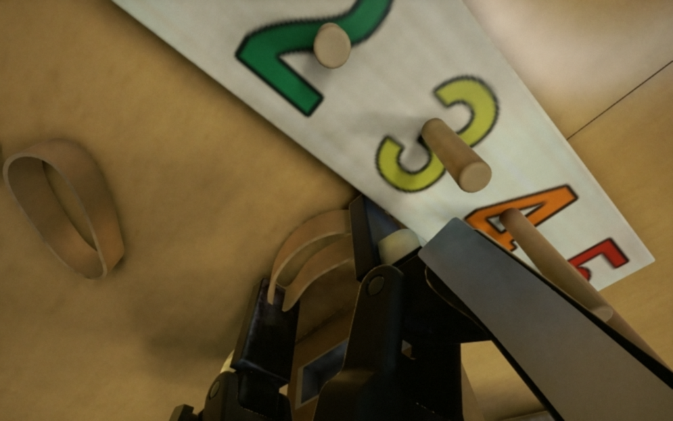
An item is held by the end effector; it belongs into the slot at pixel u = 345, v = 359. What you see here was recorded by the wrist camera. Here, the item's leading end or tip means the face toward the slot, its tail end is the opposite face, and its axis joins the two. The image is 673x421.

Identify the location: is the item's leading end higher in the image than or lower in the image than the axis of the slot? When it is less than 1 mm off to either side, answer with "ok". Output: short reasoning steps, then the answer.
Leading end at (327, 269), slot at (345, 359)
Gap along the axis ≈ 34.4 mm
Pushed straight in, it lands at (382, 307)
Its miss has a component of 63.9 px up in the image
Scale that way ≈ 2.35 px/mm
Offset = 63.9 / 2.35 = 27.2 mm
=> higher
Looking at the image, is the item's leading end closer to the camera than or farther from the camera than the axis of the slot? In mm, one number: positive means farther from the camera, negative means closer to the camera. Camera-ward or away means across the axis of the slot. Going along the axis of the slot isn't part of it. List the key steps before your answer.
Leading end at (327, 269), slot at (345, 359)
Gap along the axis ≈ 34.4 mm
Pushed straight in, it lands at (382, 307)
Its miss has a component of 10.2 px closer to the camera
Scale that way ≈ 1.51 px/mm
Offset = 10.2 / 1.51 = 6.8 mm
=> -6.8
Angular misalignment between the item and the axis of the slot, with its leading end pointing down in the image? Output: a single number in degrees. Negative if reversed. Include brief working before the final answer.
Leading end at (327, 269)
10 mm back along its center line: (309, 257)
If it were straight, that would be at (309, 256)
The difference has a component of 0.1 px down in the image
At about 2.59 px/mm, that's 0.1 / 2.59 = 0.0 mm
Its tail end leans asin(0.0 / 10) = 0° that way
=> 0
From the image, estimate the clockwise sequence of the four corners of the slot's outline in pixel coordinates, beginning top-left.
(303, 367), (393, 311), (401, 348), (300, 404)
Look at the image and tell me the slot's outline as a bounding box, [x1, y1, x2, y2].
[300, 311, 401, 404]
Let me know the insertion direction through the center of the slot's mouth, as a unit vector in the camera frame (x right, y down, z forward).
[0.71, 0.58, 0.40]
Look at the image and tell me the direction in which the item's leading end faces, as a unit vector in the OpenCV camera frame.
[0.71, 0.57, 0.41]
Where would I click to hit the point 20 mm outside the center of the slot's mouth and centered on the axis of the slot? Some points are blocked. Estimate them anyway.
(312, 341)
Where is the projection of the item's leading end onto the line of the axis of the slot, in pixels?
(285, 326)
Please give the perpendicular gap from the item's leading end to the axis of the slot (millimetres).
28.0 mm
